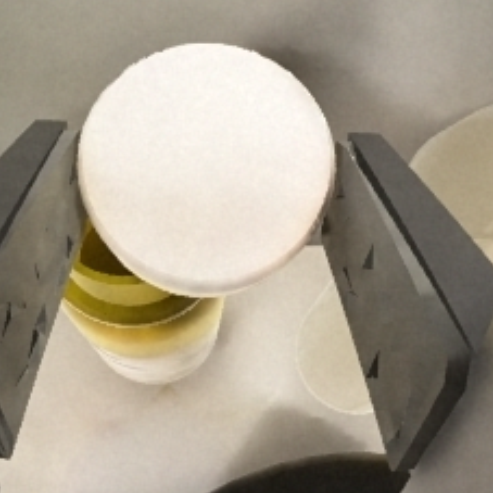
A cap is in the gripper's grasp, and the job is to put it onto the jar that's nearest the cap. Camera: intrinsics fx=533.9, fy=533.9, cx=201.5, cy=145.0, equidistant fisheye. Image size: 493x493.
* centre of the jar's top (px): (126,204)
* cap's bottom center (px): (204,185)
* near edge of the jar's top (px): (130,285)
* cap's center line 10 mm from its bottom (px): (206,163)
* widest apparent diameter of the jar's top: 168 px
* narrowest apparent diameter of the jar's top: 149 px
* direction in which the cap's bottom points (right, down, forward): [-0.02, 0.33, 0.94]
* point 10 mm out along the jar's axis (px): (118,171)
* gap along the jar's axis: 7 mm
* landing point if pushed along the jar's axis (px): (203,208)
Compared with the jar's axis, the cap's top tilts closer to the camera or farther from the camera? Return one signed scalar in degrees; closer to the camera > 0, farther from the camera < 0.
14
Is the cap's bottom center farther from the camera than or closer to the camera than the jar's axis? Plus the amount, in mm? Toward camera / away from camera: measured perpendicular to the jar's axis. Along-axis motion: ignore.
2 mm closer
